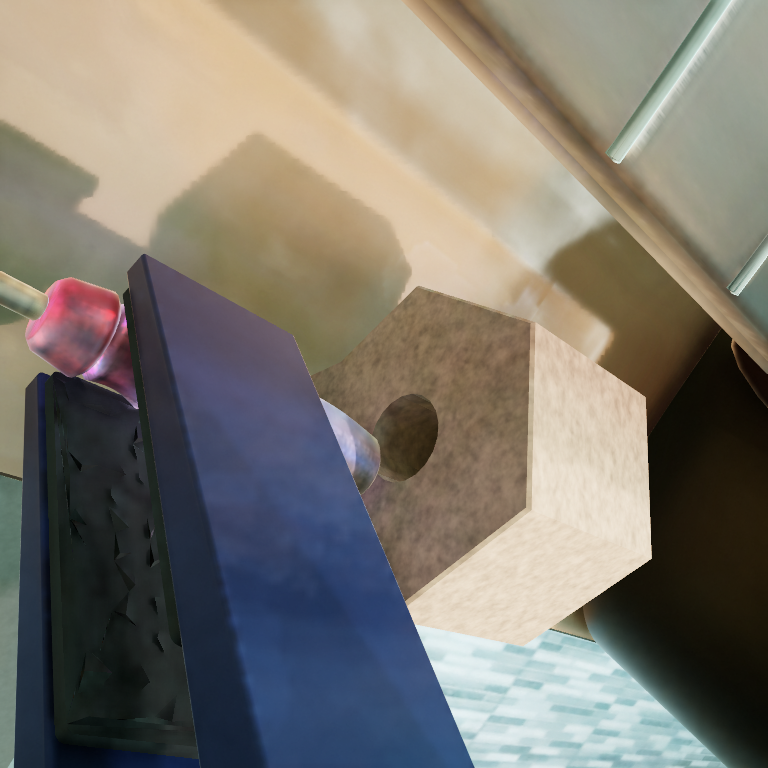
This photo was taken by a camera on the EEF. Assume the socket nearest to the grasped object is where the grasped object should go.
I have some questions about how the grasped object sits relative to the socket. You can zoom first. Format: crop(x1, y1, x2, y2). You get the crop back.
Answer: crop(200, 350, 480, 630)
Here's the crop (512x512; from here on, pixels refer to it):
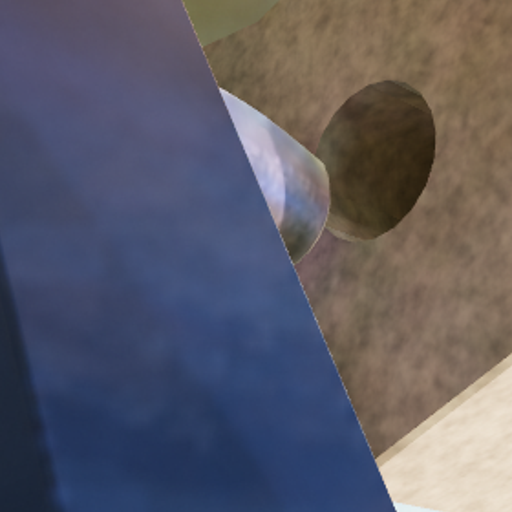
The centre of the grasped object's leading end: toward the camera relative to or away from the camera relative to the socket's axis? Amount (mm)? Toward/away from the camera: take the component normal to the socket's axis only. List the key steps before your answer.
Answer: Leading end at [292, 219], socket at [371, 159]
Gap along the axis ≈ 2.1 mm
Pushed straight in, it lands at [308, 225]
Its miss has a component of 34.6 px away from the camera
Scale that way ≈ 7.25 px/mm
Offset = 34.6 / 7.25 = 4.8 mm
Answer: 4.8 mm away
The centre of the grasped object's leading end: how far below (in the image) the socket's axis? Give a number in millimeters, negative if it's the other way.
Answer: 7.8
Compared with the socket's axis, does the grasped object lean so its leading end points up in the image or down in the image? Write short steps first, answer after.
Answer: Leading end at [292, 219]
10 mm back along its center line: [211, 178]
If it were straight, that would be at [212, 190]
The difference has a component of 10.1 px up in the image
At about 11.31 px/mm, that's 10.1 / 11.31 = 0.9 mm
Its back end leans asin(0.9 / 10) = 5° that way, so its leading end points down in the image
Answer: Down
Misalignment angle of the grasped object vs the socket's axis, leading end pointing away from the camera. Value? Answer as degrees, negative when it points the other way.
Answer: -5
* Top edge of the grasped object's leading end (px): [321, 159]
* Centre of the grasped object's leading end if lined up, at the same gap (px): [355, 153]
